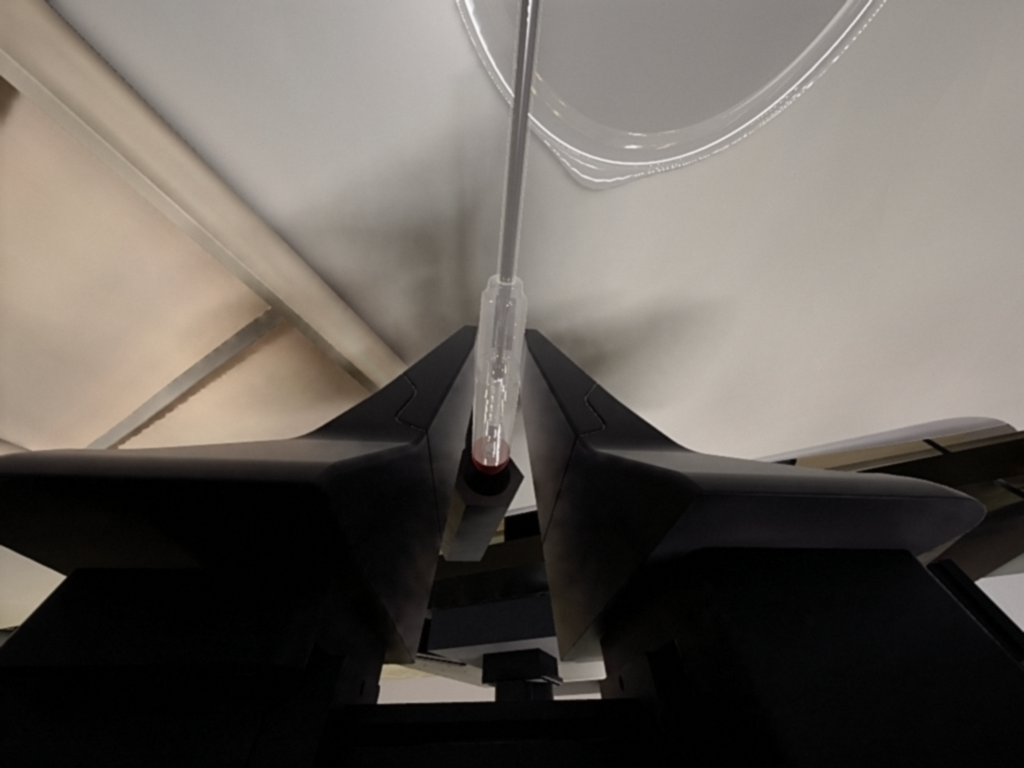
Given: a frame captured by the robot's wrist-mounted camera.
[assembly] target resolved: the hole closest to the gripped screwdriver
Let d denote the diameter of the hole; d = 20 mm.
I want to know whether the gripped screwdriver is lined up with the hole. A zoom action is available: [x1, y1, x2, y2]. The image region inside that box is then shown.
[390, 340, 560, 510]
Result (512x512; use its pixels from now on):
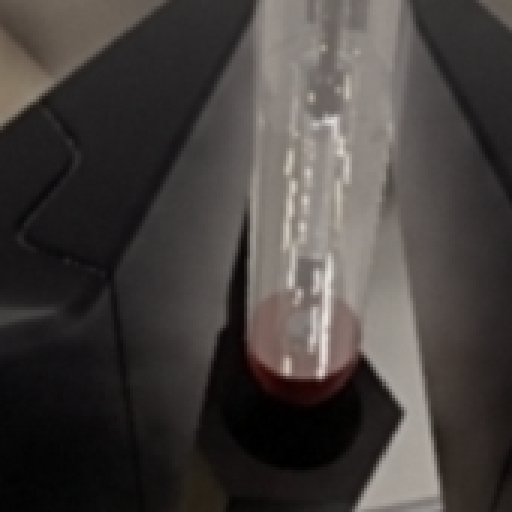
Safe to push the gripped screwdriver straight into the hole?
Not yet. Tilt the gripped screwdriver's tail end 10° right and 3° to the far side, pivoting on its leading end. Shift the gripped screwdriver 3.4 mm to the near side. Then push it straight in.
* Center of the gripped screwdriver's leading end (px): x=301, y=370
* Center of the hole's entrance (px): x=291, y=401
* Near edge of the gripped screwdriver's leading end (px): x=286, y=407
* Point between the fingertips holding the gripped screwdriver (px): x=315, y=9
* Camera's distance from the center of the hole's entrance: 13.5 cm
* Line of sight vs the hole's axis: 35°
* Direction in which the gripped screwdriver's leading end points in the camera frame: [-0.10, 0.76, 0.65]
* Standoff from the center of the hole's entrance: 2.7 mm
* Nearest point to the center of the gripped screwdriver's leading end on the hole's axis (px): x=296, y=390
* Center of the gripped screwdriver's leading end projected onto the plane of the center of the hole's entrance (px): x=296, y=381
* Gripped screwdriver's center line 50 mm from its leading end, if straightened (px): x=408, y=94
